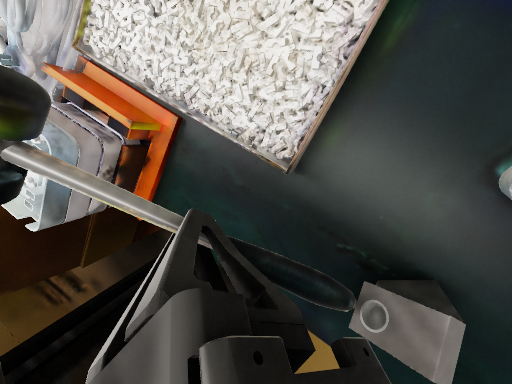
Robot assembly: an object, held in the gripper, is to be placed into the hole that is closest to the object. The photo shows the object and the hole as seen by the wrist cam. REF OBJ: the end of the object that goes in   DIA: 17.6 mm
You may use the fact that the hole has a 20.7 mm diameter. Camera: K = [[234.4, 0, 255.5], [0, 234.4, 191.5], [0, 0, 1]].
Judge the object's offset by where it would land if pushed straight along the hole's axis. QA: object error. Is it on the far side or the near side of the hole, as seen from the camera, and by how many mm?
Far side, 13.5 mm
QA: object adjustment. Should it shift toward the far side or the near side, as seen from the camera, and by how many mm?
Near side, 13.5 mm
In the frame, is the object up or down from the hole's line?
It's up from the line in the frame.
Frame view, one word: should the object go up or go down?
down
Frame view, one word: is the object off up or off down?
up
